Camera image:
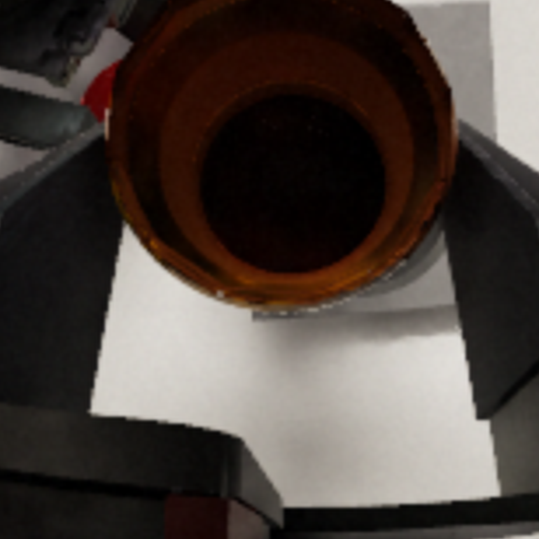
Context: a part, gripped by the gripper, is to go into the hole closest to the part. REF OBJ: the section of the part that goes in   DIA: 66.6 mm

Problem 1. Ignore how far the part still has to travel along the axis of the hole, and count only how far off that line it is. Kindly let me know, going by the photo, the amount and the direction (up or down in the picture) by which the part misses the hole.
Up, 10 mm

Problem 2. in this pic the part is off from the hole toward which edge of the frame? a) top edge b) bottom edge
a

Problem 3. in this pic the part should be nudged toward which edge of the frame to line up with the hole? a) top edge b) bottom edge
b

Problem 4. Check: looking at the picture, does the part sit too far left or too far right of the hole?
Too far left

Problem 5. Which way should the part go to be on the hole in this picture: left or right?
right

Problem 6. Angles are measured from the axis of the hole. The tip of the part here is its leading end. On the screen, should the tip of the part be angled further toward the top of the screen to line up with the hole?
Yes

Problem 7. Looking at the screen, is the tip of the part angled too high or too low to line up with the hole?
Too low
